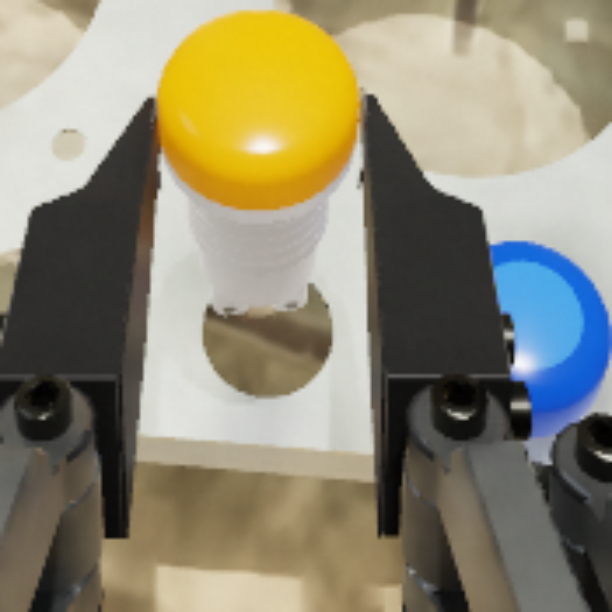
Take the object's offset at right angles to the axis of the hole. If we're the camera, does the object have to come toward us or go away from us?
away from us

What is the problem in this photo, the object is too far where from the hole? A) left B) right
A

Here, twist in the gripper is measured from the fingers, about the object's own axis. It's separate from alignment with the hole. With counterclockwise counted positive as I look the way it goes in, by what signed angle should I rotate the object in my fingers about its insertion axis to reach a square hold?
-5°

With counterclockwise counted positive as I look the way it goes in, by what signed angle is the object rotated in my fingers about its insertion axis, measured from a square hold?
5°

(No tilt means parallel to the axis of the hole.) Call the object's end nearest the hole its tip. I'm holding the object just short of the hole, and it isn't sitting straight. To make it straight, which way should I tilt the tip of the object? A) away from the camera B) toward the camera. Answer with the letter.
A

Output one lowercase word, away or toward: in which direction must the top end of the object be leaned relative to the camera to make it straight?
toward
